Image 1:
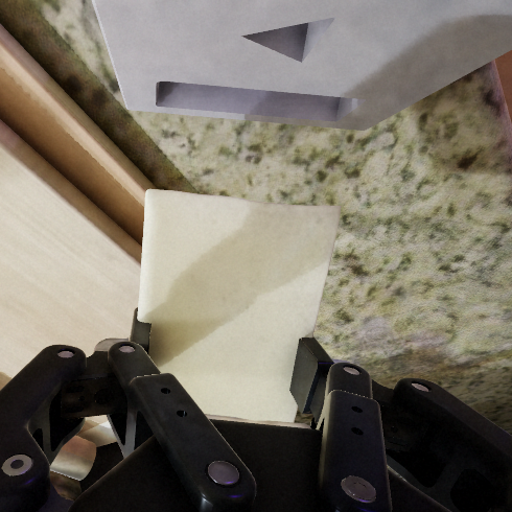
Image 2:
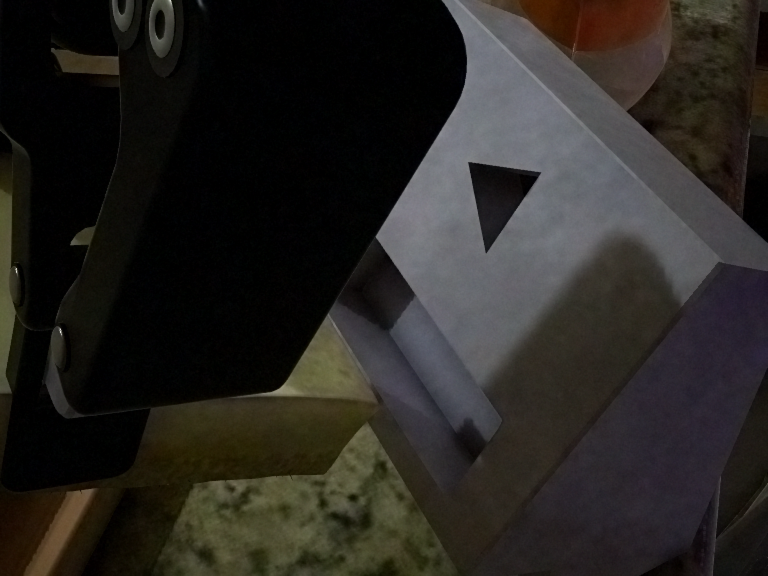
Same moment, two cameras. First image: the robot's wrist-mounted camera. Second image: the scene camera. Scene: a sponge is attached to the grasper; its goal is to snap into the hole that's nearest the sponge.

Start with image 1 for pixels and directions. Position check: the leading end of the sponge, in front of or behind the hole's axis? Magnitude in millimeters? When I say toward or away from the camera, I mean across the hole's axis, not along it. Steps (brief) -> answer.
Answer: Image 1: leading end at (238, 199), hole at (252, 102)
Image 2: leading end at (287, 317), hole at (398, 345)
Let g be the gap along the axis, d the offset away from image 1's camera, and s the offset to the right in image 1
s ≈ -0.1 mm
In image 1 it looks 31.2 mm out along the axis: 0.95 g + 0.31 d = 31.2
In image 2 it looks -4.4 mm across the axis (down is positive): 0.85 d + 0.52 s = -4.4
Solving: g = 34.5 mm, d = -5.1 mm
So: 5.1 mm in front
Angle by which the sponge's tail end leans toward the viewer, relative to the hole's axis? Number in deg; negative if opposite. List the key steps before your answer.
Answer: If it were straight, the sponge would be seen about 84° from end-on
It's seen about 84° from end-on
Its tail end leans 84 - 84 = 0°
So: 0
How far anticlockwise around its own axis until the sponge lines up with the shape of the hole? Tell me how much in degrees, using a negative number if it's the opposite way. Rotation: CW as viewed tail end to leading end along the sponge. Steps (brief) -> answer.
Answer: Across its leading end, its midline runs from (147, 191) to (329, 207)
Matched to the hole, that would run from (147, 191) to (330, 207)
So it's rolled about 1° clockwise
So: 1
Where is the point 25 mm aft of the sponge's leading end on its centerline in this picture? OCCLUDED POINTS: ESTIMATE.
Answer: (228, 265)
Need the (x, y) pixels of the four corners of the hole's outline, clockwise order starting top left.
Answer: (154, 80), (370, 98), (336, 122), (156, 106)
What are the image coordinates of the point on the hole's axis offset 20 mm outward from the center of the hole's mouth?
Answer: (244, 161)
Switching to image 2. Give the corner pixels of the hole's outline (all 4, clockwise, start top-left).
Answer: (356, 210), (506, 419), (445, 500), (311, 286)
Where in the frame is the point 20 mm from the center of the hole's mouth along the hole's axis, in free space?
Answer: (332, 340)
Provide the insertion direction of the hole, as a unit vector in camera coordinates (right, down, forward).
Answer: [0.75, 0.09, 0.65]
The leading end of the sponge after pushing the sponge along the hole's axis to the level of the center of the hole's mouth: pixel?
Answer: (406, 327)
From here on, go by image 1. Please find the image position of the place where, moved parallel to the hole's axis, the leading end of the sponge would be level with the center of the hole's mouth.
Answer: (253, 97)
